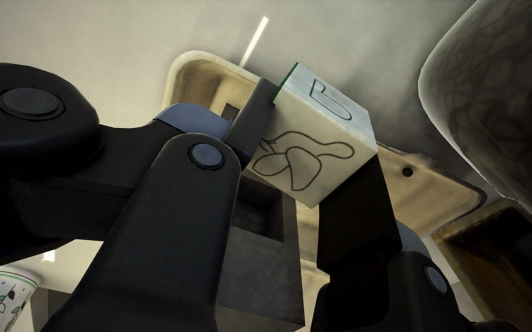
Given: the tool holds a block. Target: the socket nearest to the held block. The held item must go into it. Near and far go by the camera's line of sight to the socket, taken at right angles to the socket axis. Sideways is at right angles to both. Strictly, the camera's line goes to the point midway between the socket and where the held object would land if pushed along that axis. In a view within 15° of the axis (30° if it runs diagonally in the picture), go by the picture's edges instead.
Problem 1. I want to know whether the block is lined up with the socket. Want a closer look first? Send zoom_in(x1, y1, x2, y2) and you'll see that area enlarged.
zoom_in(150, 80, 360, 290)
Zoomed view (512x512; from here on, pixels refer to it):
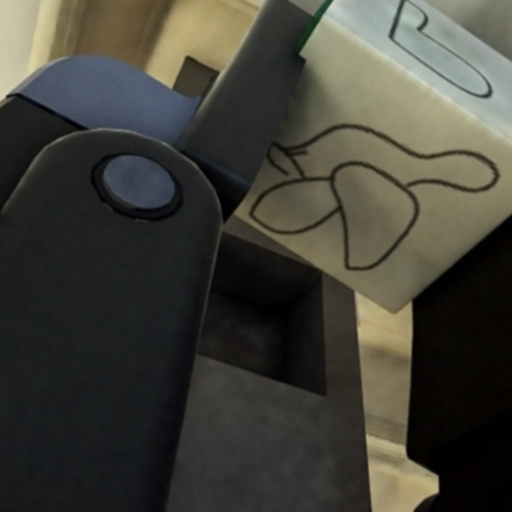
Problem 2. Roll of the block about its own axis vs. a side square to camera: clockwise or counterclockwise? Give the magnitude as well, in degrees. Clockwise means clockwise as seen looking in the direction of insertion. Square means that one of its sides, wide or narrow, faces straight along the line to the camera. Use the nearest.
10 degrees counterclockwise
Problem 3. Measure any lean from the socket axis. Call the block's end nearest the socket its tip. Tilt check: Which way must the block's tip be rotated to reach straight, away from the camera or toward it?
The tip must be rotated 2° toward the camera.
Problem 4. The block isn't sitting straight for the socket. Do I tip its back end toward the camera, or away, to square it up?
Away
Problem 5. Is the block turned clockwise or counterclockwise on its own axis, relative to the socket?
clockwise
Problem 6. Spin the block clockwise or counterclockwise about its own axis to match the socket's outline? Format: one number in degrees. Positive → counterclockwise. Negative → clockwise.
14
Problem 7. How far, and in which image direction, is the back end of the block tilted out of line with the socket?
2° to the right
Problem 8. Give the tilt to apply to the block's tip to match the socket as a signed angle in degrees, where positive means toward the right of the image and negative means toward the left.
+2°
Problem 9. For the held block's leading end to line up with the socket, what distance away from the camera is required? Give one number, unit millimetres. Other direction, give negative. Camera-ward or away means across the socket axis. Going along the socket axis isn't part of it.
-0.4
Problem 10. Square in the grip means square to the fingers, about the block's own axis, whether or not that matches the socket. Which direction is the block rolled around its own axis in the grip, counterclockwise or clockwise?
clockwise
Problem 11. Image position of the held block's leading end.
(321, 201)
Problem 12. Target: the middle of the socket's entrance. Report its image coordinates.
(246, 298)
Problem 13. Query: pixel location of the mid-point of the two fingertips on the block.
(377, 133)
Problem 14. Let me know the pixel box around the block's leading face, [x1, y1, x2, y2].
[200, 107, 411, 318]
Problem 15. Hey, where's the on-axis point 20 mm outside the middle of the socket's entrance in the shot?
(298, 226)
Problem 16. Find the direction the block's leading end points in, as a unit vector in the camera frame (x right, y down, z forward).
[-0.48, 0.64, 0.60]
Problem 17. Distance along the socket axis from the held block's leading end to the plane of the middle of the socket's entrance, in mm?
26.2 mm
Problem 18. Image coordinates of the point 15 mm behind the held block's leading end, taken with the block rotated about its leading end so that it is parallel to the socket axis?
(373, 127)
